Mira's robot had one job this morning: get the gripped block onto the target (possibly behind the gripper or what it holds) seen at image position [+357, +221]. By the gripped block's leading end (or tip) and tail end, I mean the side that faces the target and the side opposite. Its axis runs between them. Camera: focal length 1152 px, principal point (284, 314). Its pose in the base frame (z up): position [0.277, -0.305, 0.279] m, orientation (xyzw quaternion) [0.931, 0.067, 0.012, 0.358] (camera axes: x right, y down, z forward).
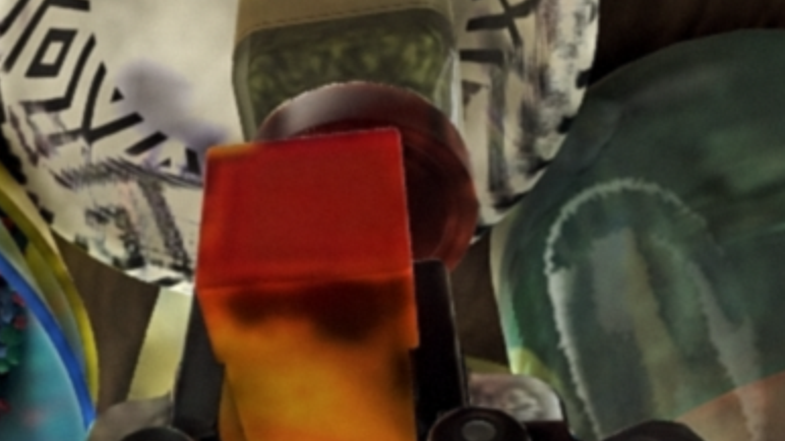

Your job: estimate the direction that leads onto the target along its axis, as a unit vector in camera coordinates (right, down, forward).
[0.02, -0.67, 0.74]

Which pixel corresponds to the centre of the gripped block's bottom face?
(324, 276)

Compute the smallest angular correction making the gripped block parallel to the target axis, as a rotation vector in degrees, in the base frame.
[-5, -2, 0]

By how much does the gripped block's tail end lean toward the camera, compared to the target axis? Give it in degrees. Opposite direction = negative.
-5.2

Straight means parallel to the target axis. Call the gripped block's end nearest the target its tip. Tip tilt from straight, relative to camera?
5.2° toward the camera.

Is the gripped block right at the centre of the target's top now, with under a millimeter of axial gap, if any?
No

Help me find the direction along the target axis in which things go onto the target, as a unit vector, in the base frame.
[0.00, 0.00, -1.00]

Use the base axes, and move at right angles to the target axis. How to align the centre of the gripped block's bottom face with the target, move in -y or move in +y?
-y

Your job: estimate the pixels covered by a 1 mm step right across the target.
5.5

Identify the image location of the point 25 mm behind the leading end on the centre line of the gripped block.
(327, 395)

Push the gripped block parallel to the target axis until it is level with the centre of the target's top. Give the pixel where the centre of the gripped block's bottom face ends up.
(324, 192)

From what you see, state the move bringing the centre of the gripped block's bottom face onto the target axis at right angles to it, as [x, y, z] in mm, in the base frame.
[7.0, -5.6, 0.0]

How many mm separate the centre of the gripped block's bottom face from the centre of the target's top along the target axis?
23.4 mm

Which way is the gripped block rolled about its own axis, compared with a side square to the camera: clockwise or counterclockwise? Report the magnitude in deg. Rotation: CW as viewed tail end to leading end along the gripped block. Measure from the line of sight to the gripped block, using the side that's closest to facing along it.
Counterclockwise, 5.9 deg

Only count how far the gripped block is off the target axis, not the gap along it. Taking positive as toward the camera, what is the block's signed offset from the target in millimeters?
+6.8 mm

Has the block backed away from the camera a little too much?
No
